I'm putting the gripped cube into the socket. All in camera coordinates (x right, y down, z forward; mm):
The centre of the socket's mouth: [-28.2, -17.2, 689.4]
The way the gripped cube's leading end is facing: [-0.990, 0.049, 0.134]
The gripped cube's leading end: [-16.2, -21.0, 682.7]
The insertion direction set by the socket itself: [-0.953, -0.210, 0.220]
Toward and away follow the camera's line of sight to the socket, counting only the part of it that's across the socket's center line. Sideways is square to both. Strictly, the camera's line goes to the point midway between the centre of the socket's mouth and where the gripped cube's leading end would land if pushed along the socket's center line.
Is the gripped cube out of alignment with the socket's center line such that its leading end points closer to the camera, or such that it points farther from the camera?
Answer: closer
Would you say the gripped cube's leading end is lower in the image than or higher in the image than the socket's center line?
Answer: higher
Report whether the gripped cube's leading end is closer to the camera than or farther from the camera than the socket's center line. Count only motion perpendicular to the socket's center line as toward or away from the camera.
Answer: closer
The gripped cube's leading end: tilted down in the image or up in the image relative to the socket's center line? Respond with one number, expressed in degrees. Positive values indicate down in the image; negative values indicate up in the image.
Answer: 15
